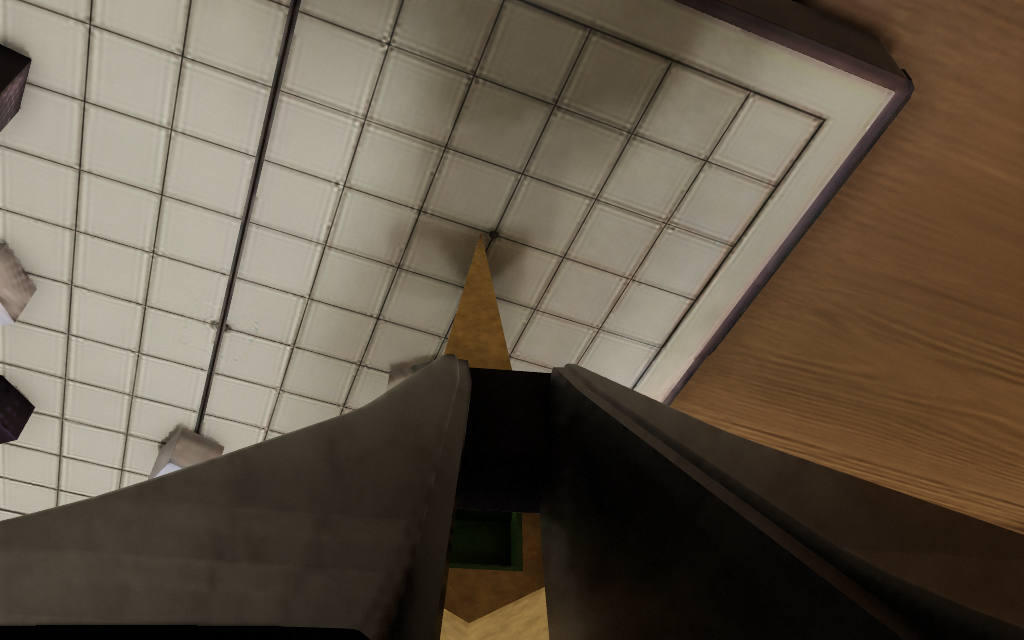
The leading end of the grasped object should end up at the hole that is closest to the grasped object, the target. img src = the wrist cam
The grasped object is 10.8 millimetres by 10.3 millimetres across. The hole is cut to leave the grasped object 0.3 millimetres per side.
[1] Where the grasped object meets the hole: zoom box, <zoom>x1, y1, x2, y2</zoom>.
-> <zoom>310, 290, 660, 640</zoom>
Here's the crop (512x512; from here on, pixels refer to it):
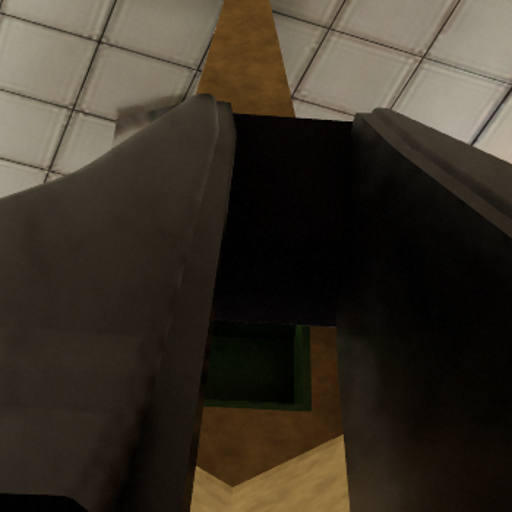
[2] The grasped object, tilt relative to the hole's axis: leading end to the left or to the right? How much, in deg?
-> 0 degrees
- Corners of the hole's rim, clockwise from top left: [174, 290], [301, 297], [303, 404], [166, 397]
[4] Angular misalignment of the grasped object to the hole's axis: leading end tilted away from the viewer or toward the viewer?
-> Away
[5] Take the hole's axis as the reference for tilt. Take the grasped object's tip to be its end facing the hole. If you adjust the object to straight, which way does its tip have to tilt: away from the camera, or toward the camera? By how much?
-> Toward the camera, 2 degrees
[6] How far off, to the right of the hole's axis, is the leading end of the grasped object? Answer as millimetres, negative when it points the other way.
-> 2.0
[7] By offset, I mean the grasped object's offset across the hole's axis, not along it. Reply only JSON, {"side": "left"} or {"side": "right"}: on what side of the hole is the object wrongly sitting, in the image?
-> {"side": "right"}
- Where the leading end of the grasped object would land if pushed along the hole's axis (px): [253, 394]
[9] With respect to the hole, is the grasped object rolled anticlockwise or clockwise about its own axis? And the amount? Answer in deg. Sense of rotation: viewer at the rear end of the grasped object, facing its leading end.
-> 0 degrees
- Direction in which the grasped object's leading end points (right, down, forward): [-0.11, 0.71, 0.69]
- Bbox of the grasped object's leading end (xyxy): [197, 207, 346, 328]
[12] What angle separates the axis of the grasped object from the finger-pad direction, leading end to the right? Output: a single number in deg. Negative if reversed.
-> 0
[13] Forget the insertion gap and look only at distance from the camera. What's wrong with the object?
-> Too close to the camera.
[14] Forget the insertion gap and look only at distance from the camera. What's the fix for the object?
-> Move it away from the camera.
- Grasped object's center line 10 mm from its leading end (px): [286, 182]
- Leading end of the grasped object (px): [272, 266]
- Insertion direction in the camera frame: [-0.11, 0.74, 0.67]
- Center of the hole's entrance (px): [236, 345]
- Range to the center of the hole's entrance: 11.5 cm
